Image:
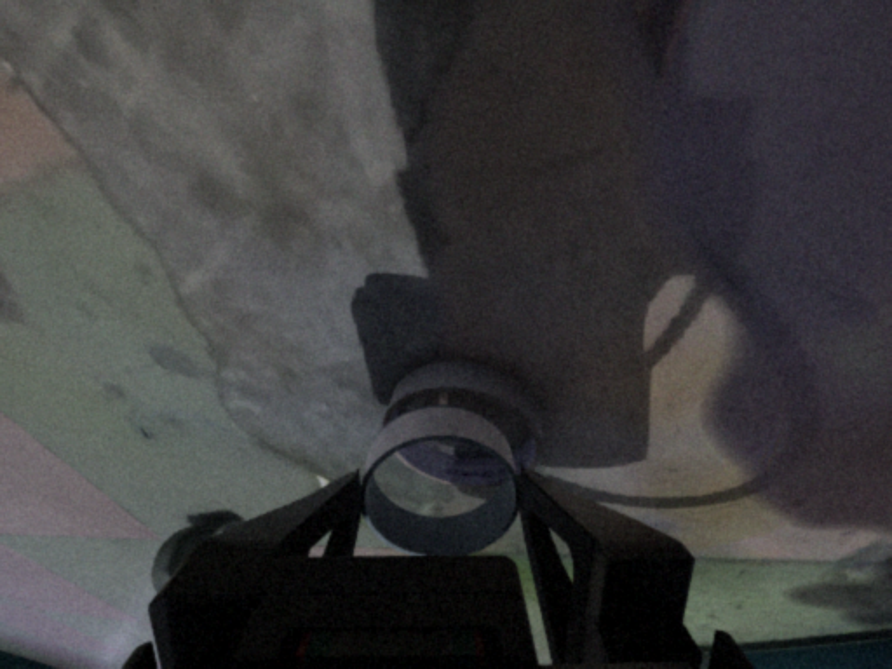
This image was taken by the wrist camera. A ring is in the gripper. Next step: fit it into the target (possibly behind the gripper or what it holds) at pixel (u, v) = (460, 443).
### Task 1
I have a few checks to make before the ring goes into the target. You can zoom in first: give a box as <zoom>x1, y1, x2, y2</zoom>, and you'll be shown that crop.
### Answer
<zoom>270, 310, 580, 620</zoom>
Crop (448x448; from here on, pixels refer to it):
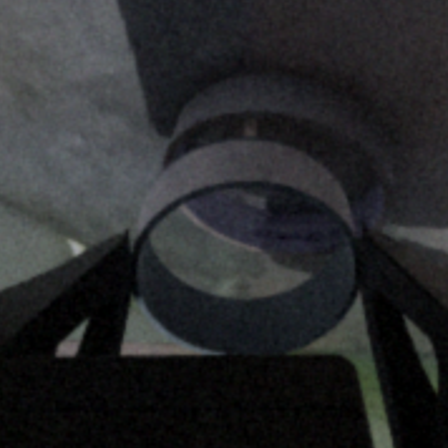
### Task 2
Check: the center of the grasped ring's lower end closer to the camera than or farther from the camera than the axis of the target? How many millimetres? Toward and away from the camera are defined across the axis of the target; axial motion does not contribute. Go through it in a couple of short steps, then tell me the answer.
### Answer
Leading end at (245, 225), target at (274, 193)
Gap along the axis ≈ 16.6 mm
Pushed straight in, it lands at (255, 178)
Its miss has a component of 9.9 px closer to the camera
Scale that way ≈ 1.92 px/mm
Offset = 9.9 / 1.92 = 5.2 mm
Answer: Closer, 5.2 mm
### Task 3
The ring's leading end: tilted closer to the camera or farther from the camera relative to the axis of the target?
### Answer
Farther
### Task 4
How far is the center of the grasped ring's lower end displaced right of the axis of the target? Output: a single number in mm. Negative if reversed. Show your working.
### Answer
Leading end at (245, 225), target at (274, 193)
Gap along the axis ≈ 16.6 mm
Pushed straight in, it lands at (255, 178)
Its miss has a component of 21.7 px left
Scale that way ≈ 3.2 px/mm
Offset = 21.7 / 3.2 = 6.8 mm
Answer: -6.8
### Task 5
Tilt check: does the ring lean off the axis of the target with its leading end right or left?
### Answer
Left
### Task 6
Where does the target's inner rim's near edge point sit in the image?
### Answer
(289, 121)
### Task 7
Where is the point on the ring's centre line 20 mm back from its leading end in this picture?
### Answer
(246, 278)
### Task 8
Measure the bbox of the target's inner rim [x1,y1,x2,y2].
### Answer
[170, 119, 382, 252]
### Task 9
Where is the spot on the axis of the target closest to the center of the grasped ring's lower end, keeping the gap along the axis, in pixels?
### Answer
(266, 239)
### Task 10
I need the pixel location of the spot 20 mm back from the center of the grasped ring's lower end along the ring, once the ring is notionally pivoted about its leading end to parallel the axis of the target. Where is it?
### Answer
(231, 291)
